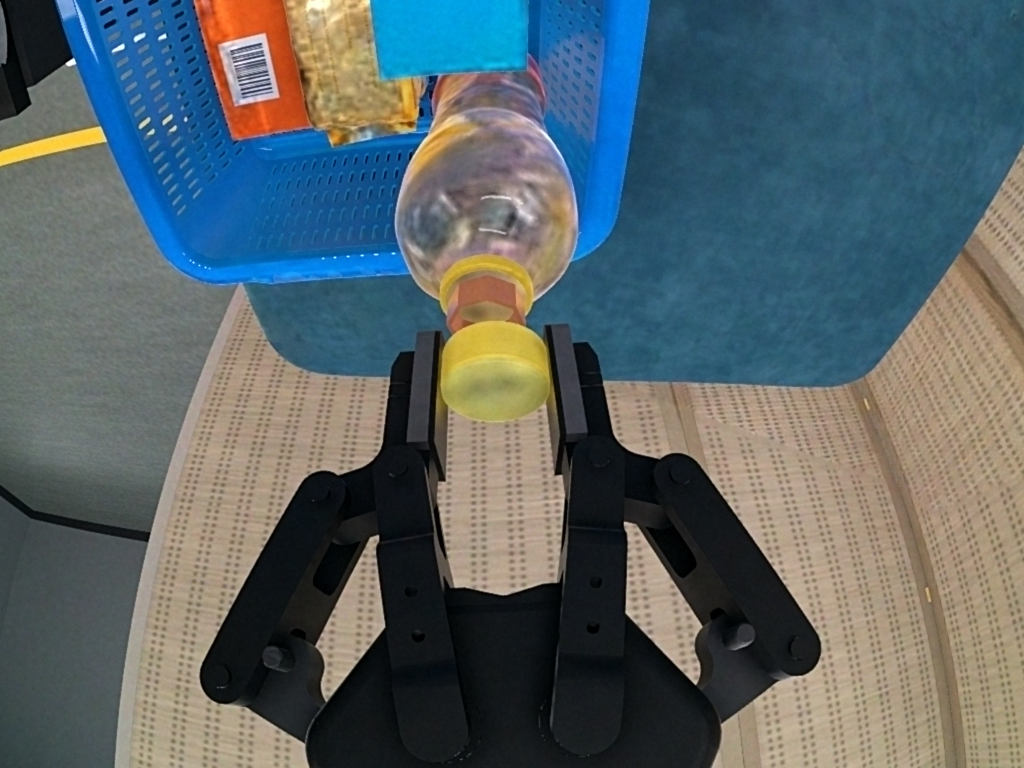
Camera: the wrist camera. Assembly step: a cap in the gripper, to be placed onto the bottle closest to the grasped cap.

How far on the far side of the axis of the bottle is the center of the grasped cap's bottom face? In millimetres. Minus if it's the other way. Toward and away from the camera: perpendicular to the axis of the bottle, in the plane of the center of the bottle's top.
-3.6

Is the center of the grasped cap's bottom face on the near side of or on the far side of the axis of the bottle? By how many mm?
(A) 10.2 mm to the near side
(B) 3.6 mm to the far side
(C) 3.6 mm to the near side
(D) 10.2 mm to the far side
C

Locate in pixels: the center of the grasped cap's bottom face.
[494, 354]

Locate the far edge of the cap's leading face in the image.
[494, 385]

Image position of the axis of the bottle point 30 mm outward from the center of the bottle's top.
[486, 407]

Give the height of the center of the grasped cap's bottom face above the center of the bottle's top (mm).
14.6 mm

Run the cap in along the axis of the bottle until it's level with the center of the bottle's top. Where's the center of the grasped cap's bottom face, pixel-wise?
[494, 317]
